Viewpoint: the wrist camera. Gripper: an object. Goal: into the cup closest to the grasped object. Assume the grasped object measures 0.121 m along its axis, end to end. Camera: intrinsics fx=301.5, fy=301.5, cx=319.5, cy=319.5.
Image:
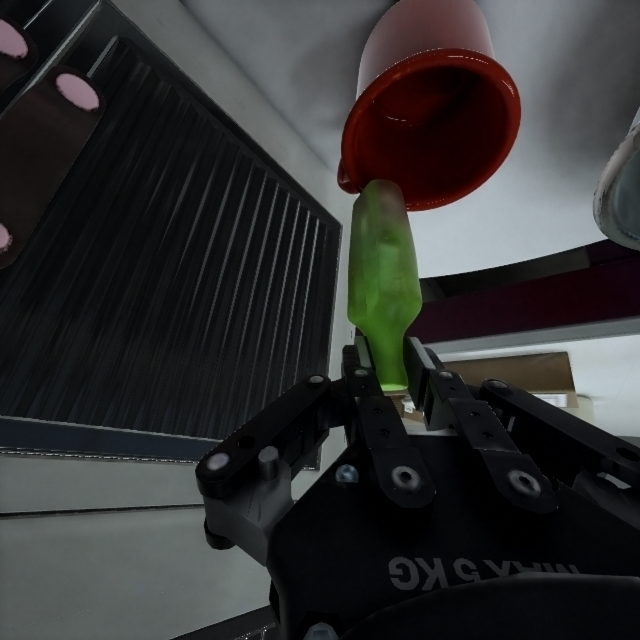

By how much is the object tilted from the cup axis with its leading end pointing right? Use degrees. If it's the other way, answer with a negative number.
-4
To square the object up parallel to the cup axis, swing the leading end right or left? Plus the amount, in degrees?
4° right
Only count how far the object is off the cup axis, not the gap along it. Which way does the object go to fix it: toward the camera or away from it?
Toward the camera, 25 mm.
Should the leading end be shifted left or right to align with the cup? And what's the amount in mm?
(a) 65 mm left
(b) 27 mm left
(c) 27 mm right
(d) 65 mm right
c
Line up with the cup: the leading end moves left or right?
right
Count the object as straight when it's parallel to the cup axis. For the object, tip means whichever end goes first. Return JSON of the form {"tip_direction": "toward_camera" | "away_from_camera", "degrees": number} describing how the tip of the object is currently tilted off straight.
{"tip_direction": "toward_camera", "degrees": 4}
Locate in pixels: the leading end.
[376, 197]
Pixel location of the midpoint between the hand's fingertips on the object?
[381, 354]
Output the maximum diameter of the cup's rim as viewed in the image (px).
172
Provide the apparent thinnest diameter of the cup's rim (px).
132
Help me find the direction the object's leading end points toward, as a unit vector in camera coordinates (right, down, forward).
[0.02, -0.94, 0.34]
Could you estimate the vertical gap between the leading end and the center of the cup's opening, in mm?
4
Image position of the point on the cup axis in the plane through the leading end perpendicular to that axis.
[423, 157]
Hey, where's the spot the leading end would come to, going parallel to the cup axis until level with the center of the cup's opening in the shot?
[376, 192]
